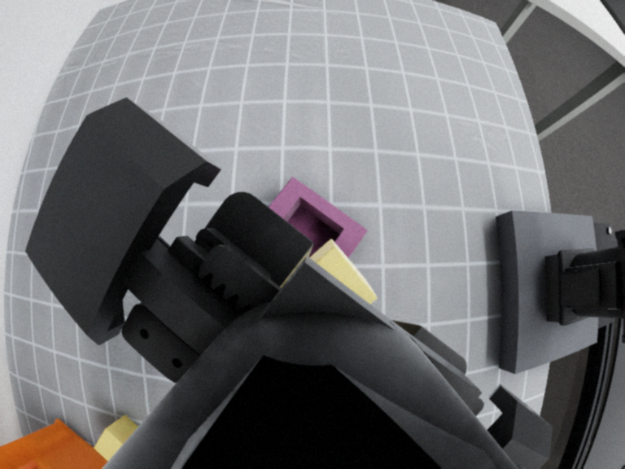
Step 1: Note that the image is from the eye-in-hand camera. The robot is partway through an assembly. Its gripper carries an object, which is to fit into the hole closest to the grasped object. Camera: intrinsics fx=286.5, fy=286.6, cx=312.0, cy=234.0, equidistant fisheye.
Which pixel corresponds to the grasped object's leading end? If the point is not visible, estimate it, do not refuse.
[327, 278]
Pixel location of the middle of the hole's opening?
[305, 234]
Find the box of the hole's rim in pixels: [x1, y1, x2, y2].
[266, 196, 344, 274]
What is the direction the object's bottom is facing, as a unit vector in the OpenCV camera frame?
[0.03, -0.12, 0.99]
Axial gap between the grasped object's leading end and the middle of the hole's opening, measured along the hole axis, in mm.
Unclear when looking along the axis: about 0 to 18 mm. A side view would help.
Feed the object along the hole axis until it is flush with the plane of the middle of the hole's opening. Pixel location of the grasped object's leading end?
[326, 278]
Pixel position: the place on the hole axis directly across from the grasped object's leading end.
[305, 232]
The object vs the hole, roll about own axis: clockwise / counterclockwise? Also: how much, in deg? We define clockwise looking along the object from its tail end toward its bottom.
13° clockwise
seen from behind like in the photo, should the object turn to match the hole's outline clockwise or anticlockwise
anticlockwise
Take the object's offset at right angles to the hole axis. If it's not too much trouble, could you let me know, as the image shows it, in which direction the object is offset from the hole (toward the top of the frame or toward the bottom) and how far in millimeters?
Toward the bottom of the frame, 28.2 mm
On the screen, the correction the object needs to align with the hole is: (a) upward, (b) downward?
(a) upward
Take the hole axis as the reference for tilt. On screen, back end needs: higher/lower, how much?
Higher, 16°
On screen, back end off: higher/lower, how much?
Lower, 16°
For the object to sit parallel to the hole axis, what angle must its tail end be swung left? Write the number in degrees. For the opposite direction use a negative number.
-4
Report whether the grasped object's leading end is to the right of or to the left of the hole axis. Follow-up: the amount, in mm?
13.3 mm right
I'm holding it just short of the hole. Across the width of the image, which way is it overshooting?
To the right.
